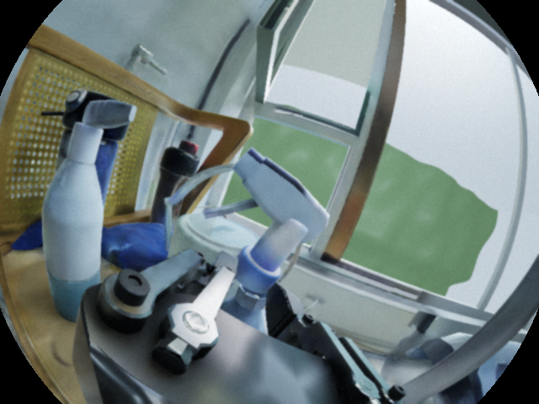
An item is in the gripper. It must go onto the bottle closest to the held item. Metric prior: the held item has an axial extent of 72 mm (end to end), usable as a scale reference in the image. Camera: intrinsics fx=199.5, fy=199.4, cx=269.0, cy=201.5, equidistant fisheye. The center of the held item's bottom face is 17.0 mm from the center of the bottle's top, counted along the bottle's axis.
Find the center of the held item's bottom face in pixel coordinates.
(250, 275)
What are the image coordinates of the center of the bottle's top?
(255, 289)
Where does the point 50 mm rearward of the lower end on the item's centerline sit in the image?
(294, 221)
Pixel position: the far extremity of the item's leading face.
(254, 266)
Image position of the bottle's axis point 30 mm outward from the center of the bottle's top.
(268, 257)
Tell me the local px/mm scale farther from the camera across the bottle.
0.6
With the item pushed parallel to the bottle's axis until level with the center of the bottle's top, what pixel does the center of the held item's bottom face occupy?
(242, 294)
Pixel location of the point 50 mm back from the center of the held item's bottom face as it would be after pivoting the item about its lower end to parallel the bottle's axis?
(276, 211)
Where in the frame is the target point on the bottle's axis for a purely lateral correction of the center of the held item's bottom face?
(262, 272)
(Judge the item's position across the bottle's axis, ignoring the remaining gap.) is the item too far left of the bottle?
yes
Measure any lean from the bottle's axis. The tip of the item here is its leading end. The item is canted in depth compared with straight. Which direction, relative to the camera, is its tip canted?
Away from the camera
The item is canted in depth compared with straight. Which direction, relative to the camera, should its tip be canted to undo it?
Toward the camera
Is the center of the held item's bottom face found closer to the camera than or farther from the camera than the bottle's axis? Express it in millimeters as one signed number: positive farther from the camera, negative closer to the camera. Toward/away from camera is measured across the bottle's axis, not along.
-13.8
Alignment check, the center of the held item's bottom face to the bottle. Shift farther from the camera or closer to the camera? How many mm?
Farther, 13.8 mm
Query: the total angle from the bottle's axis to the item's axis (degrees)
15.7°
